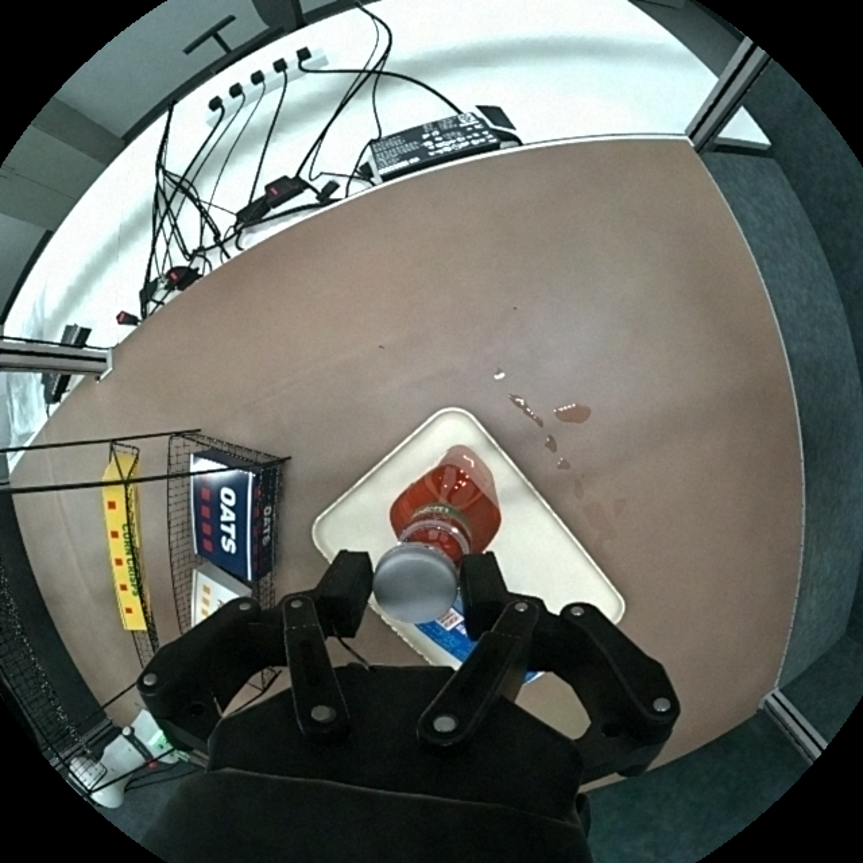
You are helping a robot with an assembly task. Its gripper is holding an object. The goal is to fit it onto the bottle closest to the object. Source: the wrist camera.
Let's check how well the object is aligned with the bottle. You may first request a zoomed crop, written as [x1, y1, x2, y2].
[350, 470, 510, 630]
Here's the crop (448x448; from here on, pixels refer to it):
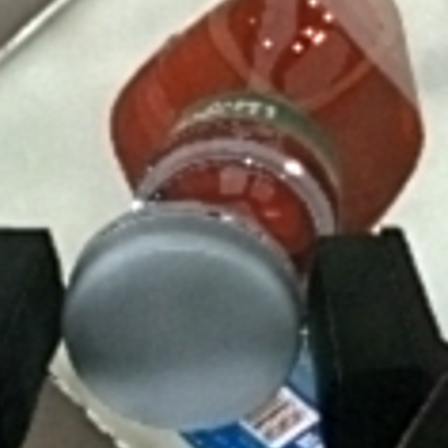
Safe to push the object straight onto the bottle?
No. Swing the object's tail end 7° left, pivoting on its leading end. Move the object 3.4 mm right and 2.3 mm toward the camera. Then guide it straight on.
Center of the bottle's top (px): (220, 265)
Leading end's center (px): (184, 306)
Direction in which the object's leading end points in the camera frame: [0.02, -0.10, 1.00]
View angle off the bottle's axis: 26°
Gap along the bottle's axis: 15.2 mm
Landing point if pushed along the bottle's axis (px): (199, 269)
